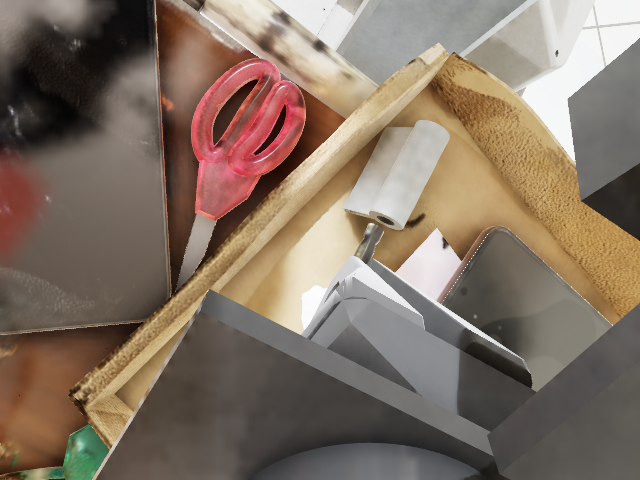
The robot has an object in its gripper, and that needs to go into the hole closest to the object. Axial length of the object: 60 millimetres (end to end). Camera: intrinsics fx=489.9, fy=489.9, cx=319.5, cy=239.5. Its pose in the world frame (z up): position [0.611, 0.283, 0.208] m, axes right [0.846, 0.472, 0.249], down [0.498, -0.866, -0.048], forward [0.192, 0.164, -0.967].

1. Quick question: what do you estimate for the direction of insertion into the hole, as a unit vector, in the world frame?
[0.00, 1.00, 0.00]
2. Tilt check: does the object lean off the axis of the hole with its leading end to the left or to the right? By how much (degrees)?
1° left
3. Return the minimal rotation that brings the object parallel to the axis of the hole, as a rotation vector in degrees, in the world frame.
[1, 0, -1]
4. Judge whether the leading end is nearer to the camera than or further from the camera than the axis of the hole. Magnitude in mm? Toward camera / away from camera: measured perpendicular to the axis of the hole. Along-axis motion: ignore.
2.0 mm nearer
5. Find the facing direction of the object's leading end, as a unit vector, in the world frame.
[-0.01, 1.00, -0.02]
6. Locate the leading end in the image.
(377, 225)
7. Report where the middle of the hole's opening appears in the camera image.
(385, 220)
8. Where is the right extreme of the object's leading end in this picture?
(385, 229)
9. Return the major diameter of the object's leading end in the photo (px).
17
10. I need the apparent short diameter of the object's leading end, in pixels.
4
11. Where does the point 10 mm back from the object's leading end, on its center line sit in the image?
(365, 248)
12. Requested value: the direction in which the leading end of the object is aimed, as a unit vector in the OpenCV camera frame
[0.46, -0.87, 0.18]
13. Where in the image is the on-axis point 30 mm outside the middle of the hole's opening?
(349, 289)
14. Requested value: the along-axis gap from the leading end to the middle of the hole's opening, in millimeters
3.9
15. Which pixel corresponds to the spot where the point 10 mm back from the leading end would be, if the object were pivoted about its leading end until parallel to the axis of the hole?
(365, 248)
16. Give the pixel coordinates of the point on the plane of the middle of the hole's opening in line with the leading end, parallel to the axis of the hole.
(381, 217)
